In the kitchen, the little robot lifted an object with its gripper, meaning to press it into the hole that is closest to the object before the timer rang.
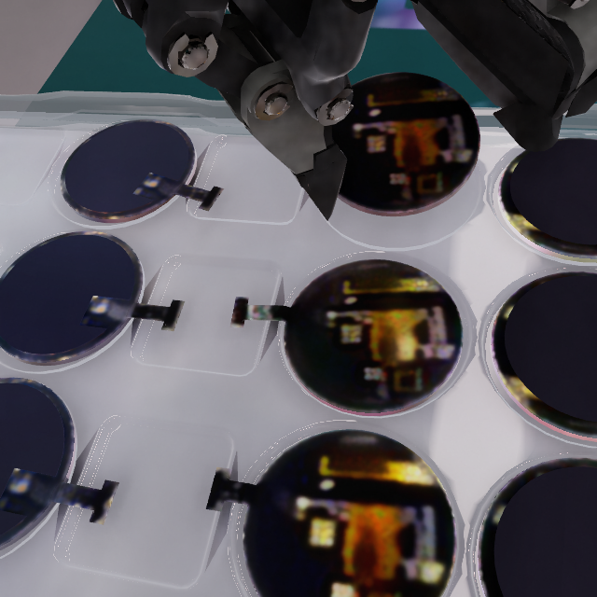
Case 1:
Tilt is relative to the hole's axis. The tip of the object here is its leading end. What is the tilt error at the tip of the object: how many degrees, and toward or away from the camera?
13° away from the camera
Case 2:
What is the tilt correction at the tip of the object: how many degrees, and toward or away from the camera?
13° toward the camera
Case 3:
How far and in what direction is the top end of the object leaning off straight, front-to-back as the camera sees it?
13° toward the camera
